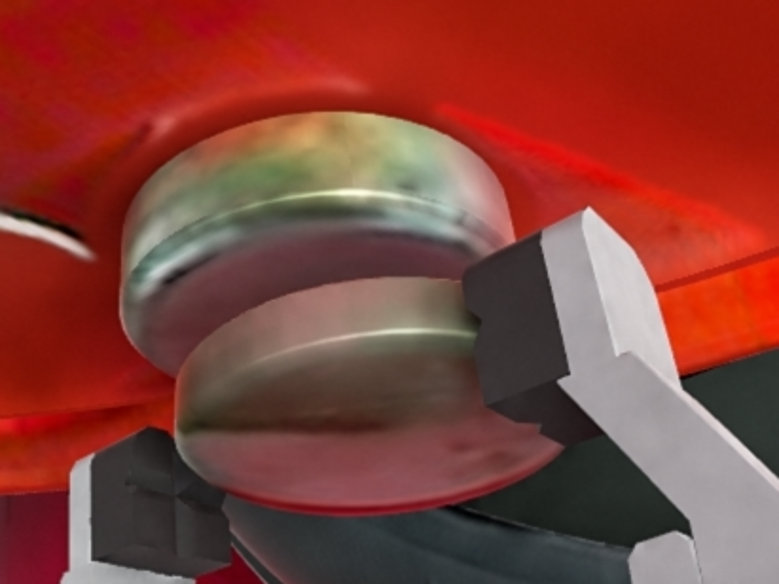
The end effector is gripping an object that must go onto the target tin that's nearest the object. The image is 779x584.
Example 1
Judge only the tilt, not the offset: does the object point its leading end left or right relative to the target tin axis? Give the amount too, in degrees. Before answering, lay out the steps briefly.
Leading end at (378,388)
10 mm back along its center line: (384,456)
If it were straight, that would be at (386,458)
The difference has a component of 2.0 px left
At about 7.76 px/mm, that's 2.0 / 7.76 = 0.3 mm
Its tail end leans asin(0.3 / 10) = 2° that way, so its leading end points right
=> Right, 2°
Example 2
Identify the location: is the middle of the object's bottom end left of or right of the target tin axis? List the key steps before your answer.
Leading end at (378,388), target tin at (323,320)
Gap along the axis ≈ 11.5 mm
Pushed straight on, it lands at (369,314)
Its miss has a component of 46.1 px right
Scale that way ≈ 7.19 px/mm
Offset = 46.1 / 7.19 = 6.4 mm
=> Right
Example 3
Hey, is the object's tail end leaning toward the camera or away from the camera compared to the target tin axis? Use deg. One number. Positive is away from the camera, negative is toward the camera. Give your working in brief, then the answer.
If it were straight, the object would be seen about 65° from end-on
It's seen about 62° from end-on
Its tail end leans 65 - 62 = 3° toward the camera, so its leading end points away from the camera
=> -3
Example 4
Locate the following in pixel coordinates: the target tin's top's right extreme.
(523,299)
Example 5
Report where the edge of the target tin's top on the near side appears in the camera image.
(305,198)
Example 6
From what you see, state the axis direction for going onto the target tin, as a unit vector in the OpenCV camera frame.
[-0.10, -0.90, 0.43]
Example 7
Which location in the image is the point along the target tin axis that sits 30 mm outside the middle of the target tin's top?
(343,526)
